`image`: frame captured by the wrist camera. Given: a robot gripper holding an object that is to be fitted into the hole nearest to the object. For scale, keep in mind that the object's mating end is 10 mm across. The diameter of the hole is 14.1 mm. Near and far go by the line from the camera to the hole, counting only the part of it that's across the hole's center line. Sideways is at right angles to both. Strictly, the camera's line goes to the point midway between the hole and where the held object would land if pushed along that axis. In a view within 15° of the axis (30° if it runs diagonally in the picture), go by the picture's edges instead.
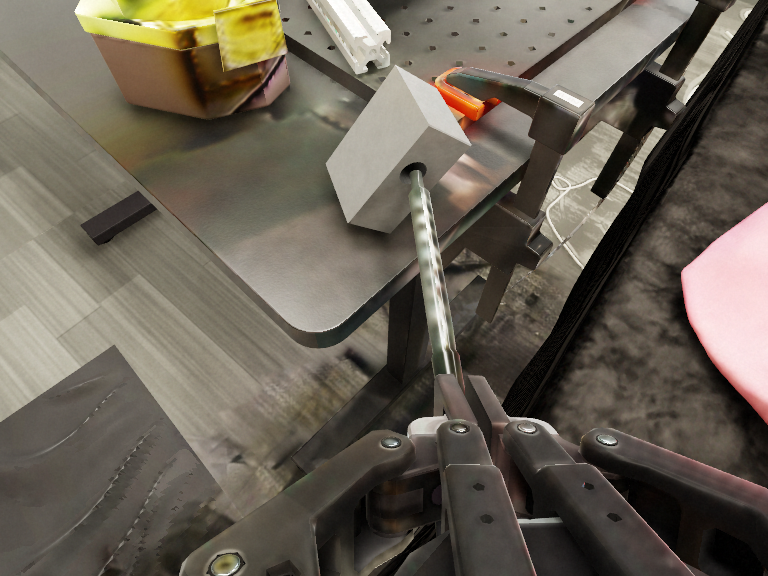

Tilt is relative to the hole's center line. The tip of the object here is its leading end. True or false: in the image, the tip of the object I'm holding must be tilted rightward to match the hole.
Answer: False

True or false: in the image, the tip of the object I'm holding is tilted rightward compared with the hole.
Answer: True

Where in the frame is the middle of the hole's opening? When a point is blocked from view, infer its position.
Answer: (413, 173)

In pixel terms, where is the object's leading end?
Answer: (415, 174)

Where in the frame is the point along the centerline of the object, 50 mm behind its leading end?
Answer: (429, 260)

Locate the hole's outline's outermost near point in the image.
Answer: (408, 164)

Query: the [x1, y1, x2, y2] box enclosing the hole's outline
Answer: [399, 162, 426, 184]

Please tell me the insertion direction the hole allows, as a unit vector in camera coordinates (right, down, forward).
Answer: [-0.31, -0.81, 0.50]

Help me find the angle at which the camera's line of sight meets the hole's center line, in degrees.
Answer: 49.3°

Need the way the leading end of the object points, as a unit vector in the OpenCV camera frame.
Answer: [-0.09, -0.87, 0.48]

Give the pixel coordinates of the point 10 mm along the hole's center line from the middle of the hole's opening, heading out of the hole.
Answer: (420, 187)

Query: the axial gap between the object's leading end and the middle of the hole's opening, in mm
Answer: 0.9 mm

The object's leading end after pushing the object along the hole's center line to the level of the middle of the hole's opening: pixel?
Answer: (414, 172)
